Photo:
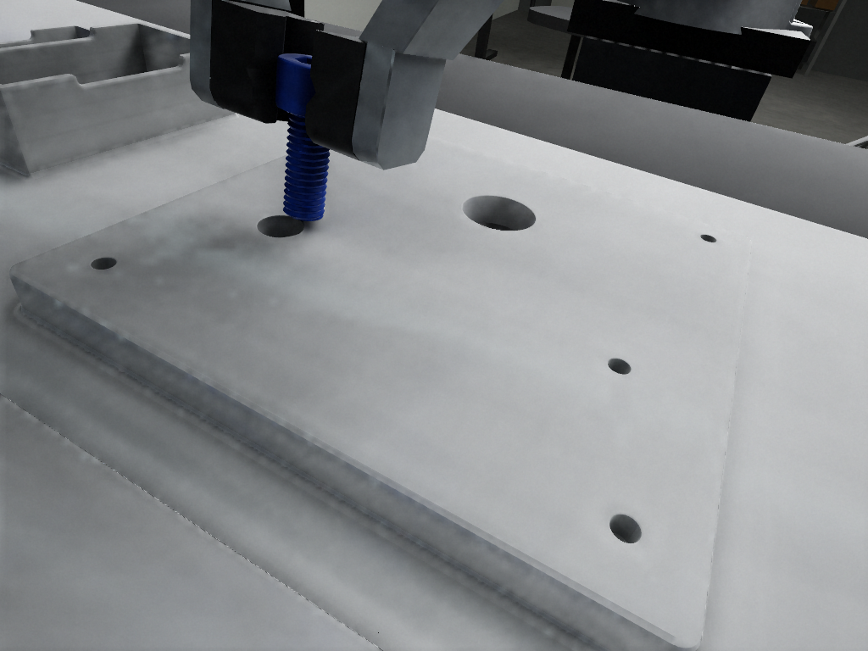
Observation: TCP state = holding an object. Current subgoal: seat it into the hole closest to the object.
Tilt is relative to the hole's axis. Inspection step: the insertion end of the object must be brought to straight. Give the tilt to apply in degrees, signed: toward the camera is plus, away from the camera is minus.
-4°

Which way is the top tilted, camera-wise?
Away from the camera.

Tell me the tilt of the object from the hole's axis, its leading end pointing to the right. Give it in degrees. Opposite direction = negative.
-5

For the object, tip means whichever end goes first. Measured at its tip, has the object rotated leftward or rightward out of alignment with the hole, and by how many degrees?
Leftward, 5°

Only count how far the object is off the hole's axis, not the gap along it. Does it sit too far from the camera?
Yes.

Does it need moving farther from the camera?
No.

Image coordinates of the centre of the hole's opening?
(280, 225)

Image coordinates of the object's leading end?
(303, 213)

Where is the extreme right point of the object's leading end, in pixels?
(324, 215)

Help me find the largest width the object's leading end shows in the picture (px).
41 px

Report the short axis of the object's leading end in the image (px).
16 px

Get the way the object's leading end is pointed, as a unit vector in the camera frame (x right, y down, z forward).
[-0.20, 0.82, 0.54]

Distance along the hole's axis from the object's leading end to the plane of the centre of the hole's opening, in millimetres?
2 mm

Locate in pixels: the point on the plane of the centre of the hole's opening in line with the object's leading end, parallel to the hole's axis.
(303, 223)
